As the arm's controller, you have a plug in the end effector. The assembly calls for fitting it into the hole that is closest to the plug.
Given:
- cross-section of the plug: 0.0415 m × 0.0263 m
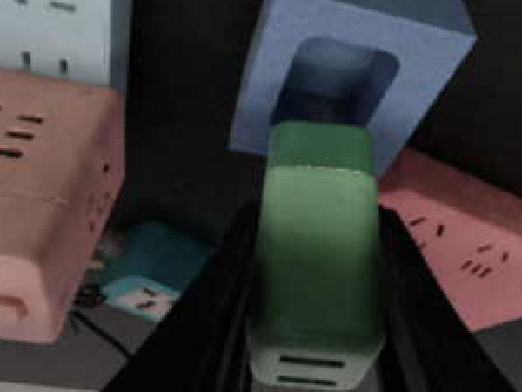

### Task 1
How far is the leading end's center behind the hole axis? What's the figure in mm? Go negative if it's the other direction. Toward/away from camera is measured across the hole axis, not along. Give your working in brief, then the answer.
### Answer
Leading end at [320, 114], hole at [330, 96]
Gap along the axis ≈ 2.8 mm
Pushed straight in, it lands at [320, 107]
Its miss has a component of 10.4 px away from the viewer
Scale that way ≈ 2.15 px/mm
Offset = 10.4 / 2.15 = 4.8 mm
Answer: 4.8

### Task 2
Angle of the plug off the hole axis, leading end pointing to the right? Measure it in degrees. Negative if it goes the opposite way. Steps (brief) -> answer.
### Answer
Leading end at [320, 114]
50 mm back along its center line: [312, 307]
If it were straight, that would be at [317, 301]
The difference has a component of 6.0 px to the left
At about 4.56 px/mm, that's 6.0 / 4.56 = 1.3 mm
Its rear end leans asin(1.3 / 50) = 1° that way, so its leading end points to the right
Answer: 1

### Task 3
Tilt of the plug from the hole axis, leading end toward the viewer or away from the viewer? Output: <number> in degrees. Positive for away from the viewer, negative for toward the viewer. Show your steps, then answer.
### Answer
Leading end at [320, 114]
50 mm back along its center line: [312, 307]
If it were straight, that would be at [317, 301]
The difference has a component of 7.1 px away from the viewer
At about 1.85 px/mm, that's 7.1 / 1.85 = 3.8 mm
Its rear end leans asin(3.8 / 50) = 4° that way, so its leading end points toward the viewer
Answer: -4

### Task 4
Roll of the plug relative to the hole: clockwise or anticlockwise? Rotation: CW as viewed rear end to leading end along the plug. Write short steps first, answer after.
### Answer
Across its leading end, its midline runs from [312, 113] to [329, 114]
Matched to the hole, that would run from [312, 112] to [328, 116]
So it's rolled about 13° anticlockwise
Answer: Anticlockwise

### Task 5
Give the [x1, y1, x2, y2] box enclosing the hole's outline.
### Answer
[265, 30, 407, 149]

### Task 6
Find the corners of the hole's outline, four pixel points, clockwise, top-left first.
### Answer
[303, 30], [407, 56], [352, 149], [265, 131]

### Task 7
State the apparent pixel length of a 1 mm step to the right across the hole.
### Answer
3.3

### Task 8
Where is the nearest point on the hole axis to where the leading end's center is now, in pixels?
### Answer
[330, 103]
